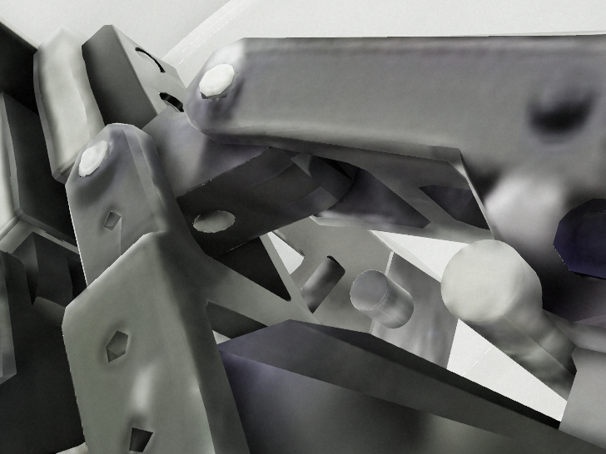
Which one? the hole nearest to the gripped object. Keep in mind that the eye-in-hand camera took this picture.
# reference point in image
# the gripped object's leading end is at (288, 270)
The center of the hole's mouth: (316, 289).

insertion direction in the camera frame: [0.65, 0.39, 0.66]
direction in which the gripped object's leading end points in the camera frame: [0.61, 0.50, 0.61]
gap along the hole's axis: 6.6 mm
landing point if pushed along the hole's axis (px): (306, 279)
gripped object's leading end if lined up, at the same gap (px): (298, 279)
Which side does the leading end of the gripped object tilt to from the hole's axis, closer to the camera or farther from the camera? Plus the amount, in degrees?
3° closer
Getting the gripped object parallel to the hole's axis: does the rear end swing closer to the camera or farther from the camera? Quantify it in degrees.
3° closer
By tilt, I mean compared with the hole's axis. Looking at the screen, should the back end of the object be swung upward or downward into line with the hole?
downward
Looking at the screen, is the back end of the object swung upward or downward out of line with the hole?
upward
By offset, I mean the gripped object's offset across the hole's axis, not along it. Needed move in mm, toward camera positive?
4.5 mm
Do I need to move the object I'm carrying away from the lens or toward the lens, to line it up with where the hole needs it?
I need to move it toward the lens.
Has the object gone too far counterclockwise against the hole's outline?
No
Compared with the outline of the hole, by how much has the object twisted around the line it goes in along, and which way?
Clockwise, 9°.
